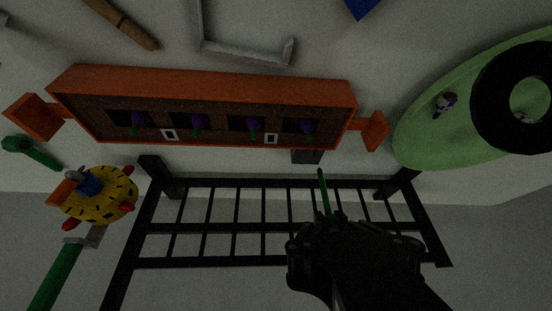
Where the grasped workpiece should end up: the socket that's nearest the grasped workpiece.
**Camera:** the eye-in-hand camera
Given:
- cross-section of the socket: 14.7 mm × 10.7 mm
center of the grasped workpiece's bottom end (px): (319, 168)
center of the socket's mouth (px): (316, 152)
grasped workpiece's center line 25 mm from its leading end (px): (323, 186)
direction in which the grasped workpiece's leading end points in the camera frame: [-0.02, -0.75, 0.66]
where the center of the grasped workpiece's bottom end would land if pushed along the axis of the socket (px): (316, 153)
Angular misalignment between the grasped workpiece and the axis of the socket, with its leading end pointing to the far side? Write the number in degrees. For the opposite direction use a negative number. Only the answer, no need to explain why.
4
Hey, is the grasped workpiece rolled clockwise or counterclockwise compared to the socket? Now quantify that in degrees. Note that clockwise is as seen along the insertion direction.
Hard to tell from this view: somewhere between 4° clockwise and 46° counterclockwise. A closer look or another angle would help.
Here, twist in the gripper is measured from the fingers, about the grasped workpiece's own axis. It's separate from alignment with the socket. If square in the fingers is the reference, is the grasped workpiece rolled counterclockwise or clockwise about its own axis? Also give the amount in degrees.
Can't tell exactly from this view: probably between 12° counterclockwise and 62° counterclockwise. A closer look or another angle would help.
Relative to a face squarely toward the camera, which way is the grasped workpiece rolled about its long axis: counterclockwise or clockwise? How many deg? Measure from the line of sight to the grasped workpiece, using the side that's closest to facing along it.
Unclear from this view: somewhere between 3° clockwise and 48° counterclockwise. A closer look or another angle would help.
